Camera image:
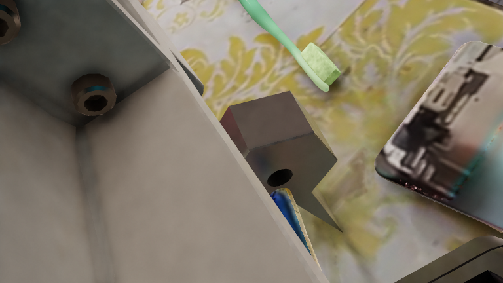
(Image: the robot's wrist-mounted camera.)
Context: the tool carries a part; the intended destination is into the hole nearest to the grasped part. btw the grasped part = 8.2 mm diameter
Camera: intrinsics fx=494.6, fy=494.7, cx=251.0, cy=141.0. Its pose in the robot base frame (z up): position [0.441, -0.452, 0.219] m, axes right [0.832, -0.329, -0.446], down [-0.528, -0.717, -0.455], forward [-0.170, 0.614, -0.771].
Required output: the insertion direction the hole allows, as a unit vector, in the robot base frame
[0.00, 1.00, 0.00]
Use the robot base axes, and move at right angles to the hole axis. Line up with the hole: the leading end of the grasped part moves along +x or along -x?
+x
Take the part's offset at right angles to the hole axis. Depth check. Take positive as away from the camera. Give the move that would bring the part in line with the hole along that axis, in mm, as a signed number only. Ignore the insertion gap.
-2.0
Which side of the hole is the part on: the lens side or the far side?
the far side
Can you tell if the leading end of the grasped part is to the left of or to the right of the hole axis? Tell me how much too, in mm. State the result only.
2.6 mm left
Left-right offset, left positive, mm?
2.6 mm
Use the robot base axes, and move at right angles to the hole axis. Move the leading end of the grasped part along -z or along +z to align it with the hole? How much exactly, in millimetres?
1.4 mm +z
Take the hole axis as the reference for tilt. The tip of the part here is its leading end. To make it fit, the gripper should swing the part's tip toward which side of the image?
Left
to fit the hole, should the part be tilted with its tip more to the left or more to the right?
left
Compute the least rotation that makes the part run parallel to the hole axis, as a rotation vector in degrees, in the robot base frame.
[1, 0, 3]
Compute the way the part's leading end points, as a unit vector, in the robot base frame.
[0.06, 1.00, -0.01]
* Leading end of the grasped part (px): (280, 194)
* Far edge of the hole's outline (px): (283, 184)
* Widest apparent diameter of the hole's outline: 28 px
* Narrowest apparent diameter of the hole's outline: 15 px
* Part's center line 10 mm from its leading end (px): (288, 217)
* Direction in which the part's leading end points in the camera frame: [-0.27, -0.74, 0.61]
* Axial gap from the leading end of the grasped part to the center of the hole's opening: 5.2 mm
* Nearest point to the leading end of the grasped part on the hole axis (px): (285, 189)
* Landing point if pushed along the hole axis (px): (274, 183)
